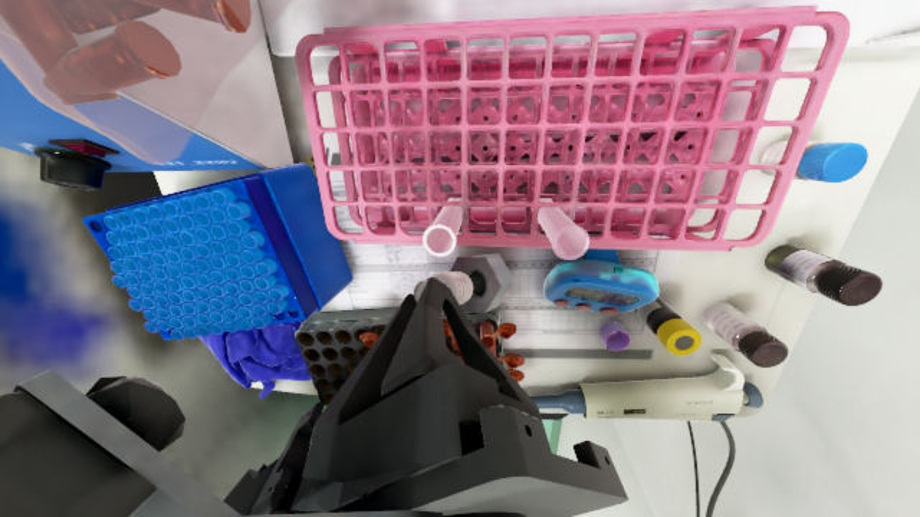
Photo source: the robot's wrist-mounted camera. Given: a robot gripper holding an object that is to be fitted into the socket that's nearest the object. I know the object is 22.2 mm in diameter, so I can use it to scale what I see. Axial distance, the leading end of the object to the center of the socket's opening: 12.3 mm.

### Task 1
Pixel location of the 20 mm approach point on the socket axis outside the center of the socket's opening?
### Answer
(459, 286)
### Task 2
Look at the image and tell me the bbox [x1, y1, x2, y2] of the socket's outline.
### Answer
[456, 268, 486, 300]
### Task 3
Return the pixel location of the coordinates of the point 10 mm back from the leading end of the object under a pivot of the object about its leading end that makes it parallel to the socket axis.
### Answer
(453, 288)
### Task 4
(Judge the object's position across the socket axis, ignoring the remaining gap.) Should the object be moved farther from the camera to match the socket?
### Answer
No
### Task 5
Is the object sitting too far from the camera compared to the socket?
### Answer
Yes
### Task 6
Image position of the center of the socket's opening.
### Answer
(470, 284)
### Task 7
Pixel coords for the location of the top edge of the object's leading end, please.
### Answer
(456, 271)
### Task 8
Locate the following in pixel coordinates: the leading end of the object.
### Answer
(459, 287)
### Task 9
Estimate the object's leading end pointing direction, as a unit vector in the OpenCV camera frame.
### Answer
[0.45, 0.00, 0.89]
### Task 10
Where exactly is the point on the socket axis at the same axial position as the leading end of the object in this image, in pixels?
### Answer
(464, 285)
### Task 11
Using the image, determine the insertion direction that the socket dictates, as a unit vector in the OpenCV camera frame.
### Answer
[0.39, 0.01, 0.92]
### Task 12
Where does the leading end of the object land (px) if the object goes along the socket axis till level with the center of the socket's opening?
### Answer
(466, 286)
